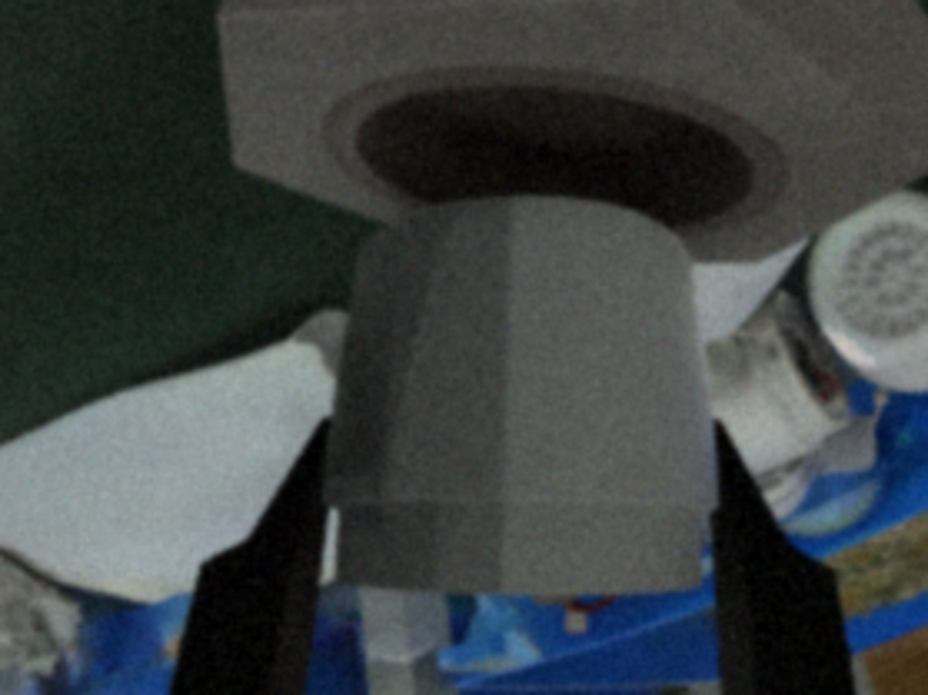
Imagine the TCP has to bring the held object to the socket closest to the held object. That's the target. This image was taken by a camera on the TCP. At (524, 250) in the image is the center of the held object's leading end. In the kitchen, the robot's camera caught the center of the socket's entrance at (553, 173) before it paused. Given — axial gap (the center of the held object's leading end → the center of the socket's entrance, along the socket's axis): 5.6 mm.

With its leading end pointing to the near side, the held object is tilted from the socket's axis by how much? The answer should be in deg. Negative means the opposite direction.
-4
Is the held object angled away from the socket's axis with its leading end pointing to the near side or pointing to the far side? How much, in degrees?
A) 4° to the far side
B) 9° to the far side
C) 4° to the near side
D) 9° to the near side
A
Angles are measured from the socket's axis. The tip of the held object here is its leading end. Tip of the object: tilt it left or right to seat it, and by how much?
Right by 6°
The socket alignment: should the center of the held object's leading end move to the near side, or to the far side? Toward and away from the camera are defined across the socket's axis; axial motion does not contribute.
Near side
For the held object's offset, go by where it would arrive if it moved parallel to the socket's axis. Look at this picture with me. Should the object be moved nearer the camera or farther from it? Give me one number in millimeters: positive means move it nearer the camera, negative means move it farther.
+22.9 mm
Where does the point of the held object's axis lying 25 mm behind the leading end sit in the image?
(522, 398)
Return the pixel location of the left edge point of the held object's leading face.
(370, 246)
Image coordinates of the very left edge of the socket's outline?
(357, 150)
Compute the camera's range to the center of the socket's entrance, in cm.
13.8 cm
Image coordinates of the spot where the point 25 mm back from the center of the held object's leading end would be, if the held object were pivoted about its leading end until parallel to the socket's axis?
(504, 399)
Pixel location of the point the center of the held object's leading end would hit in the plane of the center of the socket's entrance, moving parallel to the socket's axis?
(528, 217)
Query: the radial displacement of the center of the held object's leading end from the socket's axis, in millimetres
23.1
